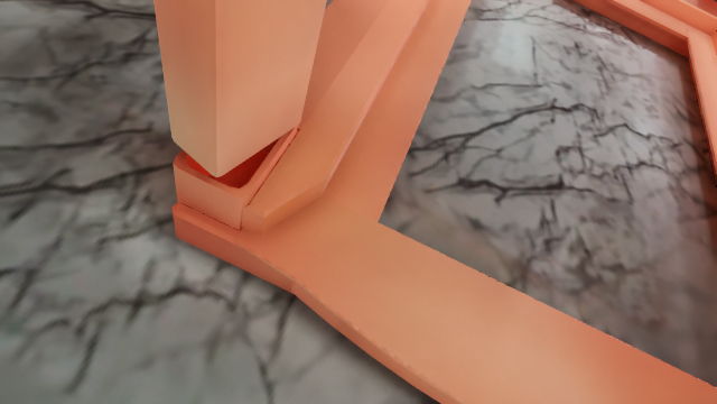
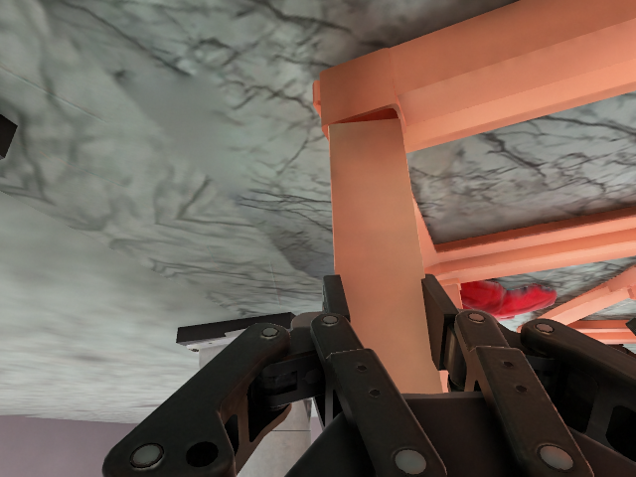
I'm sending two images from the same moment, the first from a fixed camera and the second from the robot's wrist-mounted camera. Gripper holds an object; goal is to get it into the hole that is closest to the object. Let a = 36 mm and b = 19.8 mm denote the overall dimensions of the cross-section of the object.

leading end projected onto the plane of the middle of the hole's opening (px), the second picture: [363, 129]
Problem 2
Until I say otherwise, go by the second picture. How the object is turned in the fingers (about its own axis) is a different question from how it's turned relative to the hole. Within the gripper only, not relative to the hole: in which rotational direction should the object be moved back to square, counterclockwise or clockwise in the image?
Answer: Clockwise
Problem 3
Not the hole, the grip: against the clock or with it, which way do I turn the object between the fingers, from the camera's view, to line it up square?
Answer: with
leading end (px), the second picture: [364, 135]
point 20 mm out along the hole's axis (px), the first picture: [245, 91]
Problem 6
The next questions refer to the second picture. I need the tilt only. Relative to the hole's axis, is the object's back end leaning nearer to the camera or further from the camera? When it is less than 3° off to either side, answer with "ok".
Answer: ok
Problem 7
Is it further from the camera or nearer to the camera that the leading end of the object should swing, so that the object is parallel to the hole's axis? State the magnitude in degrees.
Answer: nearer, 1°
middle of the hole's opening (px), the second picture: [364, 129]
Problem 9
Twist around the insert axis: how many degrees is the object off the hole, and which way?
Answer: 18°, clockwise
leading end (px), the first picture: [240, 129]
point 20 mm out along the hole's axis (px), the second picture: [367, 160]
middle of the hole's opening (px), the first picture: [241, 138]
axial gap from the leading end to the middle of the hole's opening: 4.0 mm
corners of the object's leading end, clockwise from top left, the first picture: [169, 137], [259, 87], [302, 121], [216, 179]
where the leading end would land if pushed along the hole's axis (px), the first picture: [239, 137]
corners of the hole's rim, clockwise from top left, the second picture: [324, 127], [394, 105], [403, 131], [338, 151]
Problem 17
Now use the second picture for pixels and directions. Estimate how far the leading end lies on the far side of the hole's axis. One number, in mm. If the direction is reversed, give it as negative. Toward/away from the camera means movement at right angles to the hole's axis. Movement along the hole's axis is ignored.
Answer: -0.6
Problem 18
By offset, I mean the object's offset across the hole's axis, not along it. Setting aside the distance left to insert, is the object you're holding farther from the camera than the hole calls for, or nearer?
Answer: Nearer
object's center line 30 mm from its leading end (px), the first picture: [244, 49]
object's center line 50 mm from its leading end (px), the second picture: [372, 218]
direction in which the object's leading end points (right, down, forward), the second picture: [-0.02, -0.88, 0.47]
